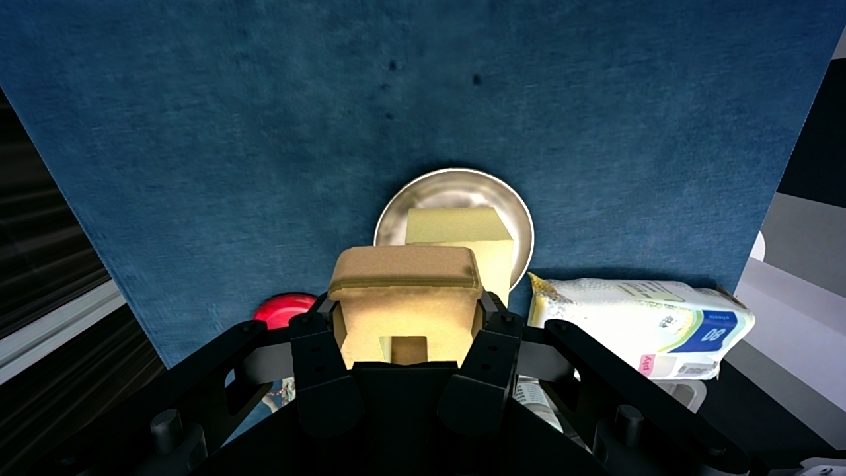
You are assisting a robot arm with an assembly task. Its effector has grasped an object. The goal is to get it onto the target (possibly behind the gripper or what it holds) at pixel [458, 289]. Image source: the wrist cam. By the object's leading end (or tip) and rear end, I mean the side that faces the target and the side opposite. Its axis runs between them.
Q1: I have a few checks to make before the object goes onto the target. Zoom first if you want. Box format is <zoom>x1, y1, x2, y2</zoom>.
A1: <zoom>240, 126, 590, 476</zoom>
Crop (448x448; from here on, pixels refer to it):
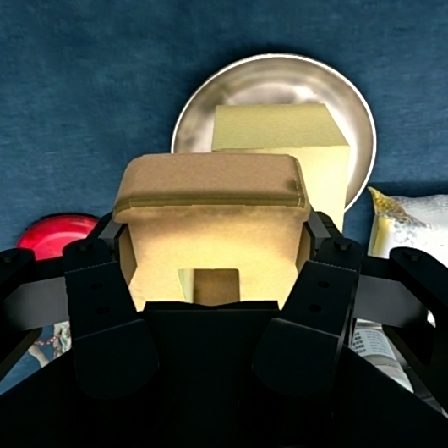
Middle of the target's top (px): (279, 209)
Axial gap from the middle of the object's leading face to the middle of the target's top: 20.1 mm

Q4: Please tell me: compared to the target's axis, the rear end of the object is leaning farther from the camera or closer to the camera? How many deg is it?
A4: 13° farther

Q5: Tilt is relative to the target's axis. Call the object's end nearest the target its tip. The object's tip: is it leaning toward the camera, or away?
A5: toward

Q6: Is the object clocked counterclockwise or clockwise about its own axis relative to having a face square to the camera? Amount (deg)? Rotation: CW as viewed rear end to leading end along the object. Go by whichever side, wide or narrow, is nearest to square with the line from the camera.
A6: 2° counterclockwise
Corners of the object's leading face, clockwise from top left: (126, 150), (299, 150), (276, 298), (155, 299)

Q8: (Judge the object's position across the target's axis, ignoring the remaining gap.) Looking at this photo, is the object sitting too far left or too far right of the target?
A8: It's sitting too far left.
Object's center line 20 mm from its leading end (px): (213, 274)
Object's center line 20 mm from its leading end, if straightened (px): (213, 267)

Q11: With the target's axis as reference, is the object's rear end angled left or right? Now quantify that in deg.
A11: 1° left

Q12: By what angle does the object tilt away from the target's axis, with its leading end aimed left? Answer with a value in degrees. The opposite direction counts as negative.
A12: -1
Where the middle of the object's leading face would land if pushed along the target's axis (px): (215, 213)
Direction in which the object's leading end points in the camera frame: [-0.02, -0.60, 0.80]

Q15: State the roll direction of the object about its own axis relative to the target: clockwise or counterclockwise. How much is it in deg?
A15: 0°

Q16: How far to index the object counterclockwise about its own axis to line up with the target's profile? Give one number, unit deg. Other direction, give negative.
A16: 0
